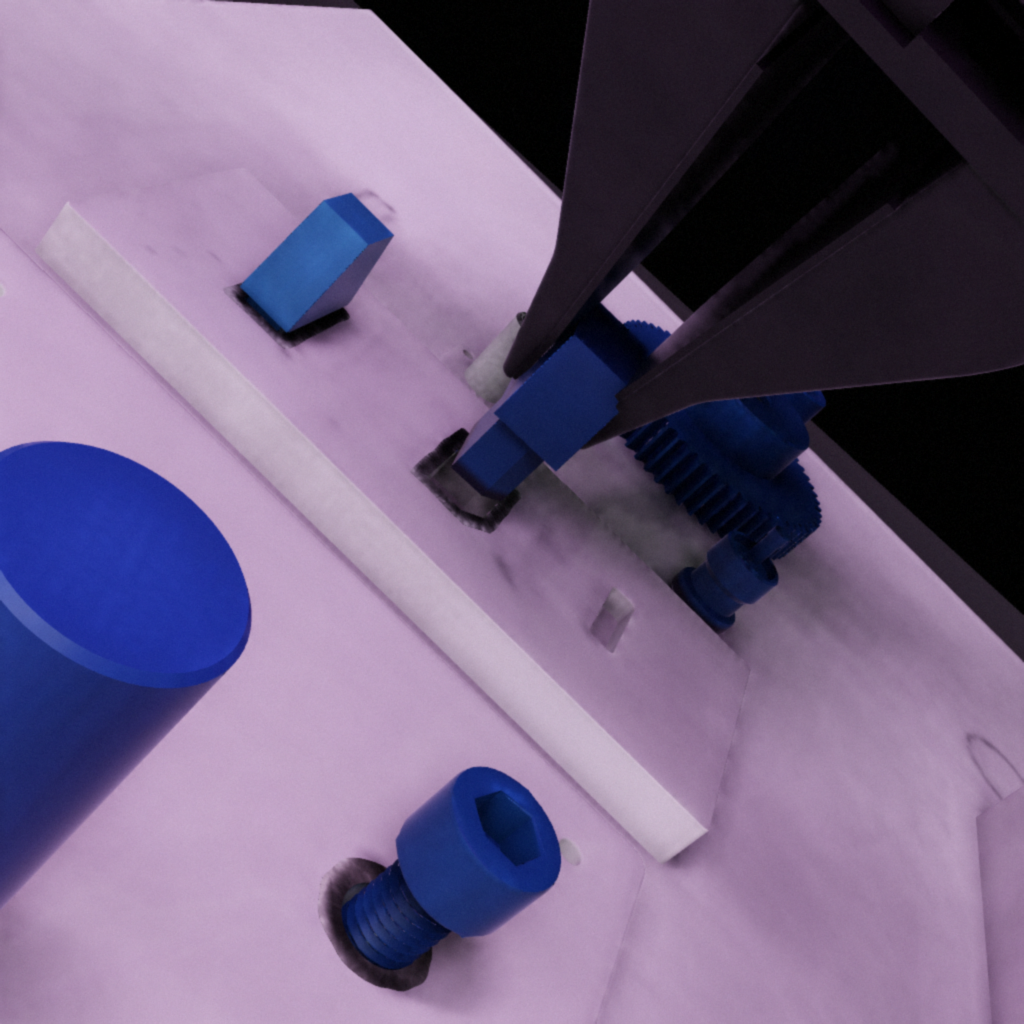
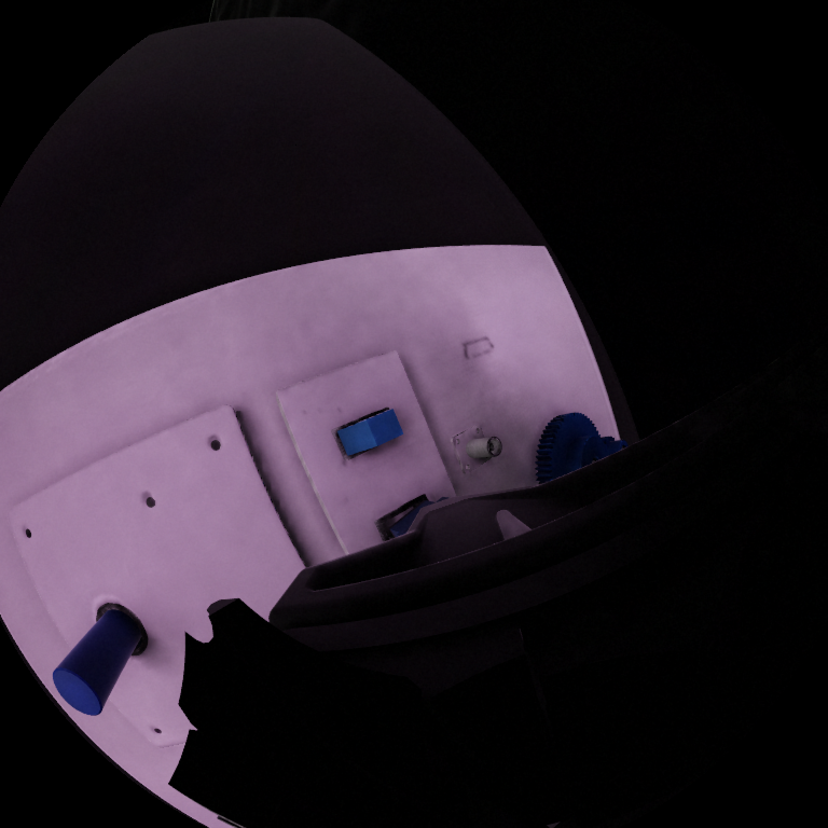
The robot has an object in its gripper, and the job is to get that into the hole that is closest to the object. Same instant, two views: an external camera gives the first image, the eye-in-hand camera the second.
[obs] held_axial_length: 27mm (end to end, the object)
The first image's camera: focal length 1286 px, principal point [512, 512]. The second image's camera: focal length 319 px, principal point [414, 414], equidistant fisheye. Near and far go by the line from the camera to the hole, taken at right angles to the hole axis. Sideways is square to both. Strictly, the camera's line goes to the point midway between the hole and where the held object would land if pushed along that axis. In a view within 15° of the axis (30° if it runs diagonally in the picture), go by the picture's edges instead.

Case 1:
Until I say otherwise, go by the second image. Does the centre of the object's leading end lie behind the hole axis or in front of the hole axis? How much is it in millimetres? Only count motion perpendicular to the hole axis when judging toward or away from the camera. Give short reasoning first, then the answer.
The second image: leading end at [412, 523], hole at [408, 523]
The first image: leading end at [485, 465], hole at [472, 481]
Let g be the gap along the axis, d the offset away from the second image's camera, and s the offset downward in the second image
s ≈ -0.5 mm
In the second image it looks 1.5 mm out along the axis: 0.47 g + 0.88 d = 1.5
In the first image it looks 2.9 mm out along the axis: 0.9 g + 0.3 d - 0.32 s = 2.9
Solving: g = 3.0 mm, d = 0.1 mm
=> 0.1 mm behind

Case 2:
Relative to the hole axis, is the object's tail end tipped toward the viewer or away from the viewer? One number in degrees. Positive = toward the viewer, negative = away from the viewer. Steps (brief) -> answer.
If it were straight, the object would be seen about 29° from end-on
It's seen about 31° from end-on
Its tail end leans 31 - 29 = 2° away from the viewer, so its leading end points toward the viewer
=> -2
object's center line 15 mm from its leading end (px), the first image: [555, 398]
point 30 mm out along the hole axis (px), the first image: [610, 340]
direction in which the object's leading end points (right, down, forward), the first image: [-0.67, 0.62, 0.40]
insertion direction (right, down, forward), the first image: [-0.64, 0.63, 0.43]
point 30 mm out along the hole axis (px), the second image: [453, 538]
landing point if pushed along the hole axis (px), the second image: [408, 522]
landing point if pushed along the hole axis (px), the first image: [472, 479]

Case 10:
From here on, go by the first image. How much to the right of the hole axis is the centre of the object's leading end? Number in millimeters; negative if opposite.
-0.3

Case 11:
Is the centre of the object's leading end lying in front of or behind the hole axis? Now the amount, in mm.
0.5 mm behind

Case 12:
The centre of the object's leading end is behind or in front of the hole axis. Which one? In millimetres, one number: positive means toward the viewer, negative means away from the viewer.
-0.5
